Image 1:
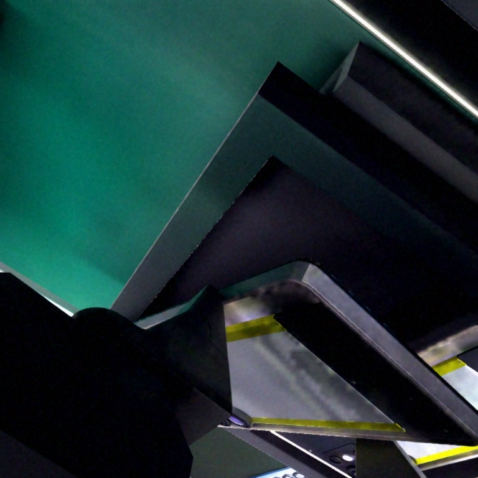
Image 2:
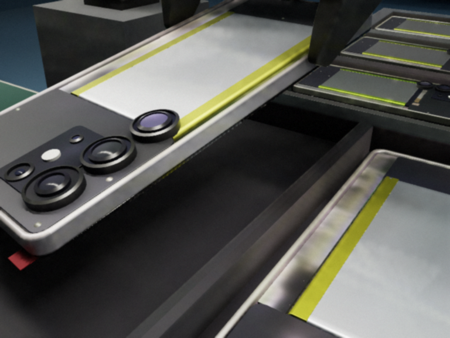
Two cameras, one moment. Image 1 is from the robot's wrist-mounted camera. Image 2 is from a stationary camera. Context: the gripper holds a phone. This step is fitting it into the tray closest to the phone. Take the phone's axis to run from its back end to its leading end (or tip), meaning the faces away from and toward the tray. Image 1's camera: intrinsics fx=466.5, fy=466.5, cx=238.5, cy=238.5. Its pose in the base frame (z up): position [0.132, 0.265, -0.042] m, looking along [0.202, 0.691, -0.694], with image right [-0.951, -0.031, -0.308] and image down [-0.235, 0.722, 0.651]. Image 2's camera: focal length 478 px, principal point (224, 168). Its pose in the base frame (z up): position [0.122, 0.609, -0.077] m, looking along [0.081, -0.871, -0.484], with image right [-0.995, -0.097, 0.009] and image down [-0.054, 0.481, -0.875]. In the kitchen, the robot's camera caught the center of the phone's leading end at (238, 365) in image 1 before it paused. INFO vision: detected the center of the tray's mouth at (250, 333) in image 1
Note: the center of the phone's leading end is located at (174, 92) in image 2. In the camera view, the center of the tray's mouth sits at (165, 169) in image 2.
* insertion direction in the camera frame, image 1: [0.31, -0.65, 0.69]
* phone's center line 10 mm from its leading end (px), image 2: (168, 68)
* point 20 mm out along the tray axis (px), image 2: (162, 121)
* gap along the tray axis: 26 mm
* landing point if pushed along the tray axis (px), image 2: (177, 152)
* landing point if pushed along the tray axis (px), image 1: (256, 316)
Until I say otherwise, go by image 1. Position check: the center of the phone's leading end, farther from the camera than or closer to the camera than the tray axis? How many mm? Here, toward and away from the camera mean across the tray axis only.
closer, 15 mm
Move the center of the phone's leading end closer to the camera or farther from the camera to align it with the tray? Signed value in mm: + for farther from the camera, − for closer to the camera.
15
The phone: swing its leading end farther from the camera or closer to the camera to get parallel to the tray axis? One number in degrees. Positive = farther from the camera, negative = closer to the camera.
10
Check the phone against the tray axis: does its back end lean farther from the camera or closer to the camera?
farther
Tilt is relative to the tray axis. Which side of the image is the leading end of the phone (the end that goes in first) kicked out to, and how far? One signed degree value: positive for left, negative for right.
-7°
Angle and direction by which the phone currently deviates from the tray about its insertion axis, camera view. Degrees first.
10° clockwise
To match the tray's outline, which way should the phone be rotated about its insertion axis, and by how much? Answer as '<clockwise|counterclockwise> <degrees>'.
counterclockwise 10
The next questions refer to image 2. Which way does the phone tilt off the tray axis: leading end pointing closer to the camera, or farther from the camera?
farther
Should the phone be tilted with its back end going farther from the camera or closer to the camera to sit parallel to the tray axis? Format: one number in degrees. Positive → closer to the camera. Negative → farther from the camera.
-7
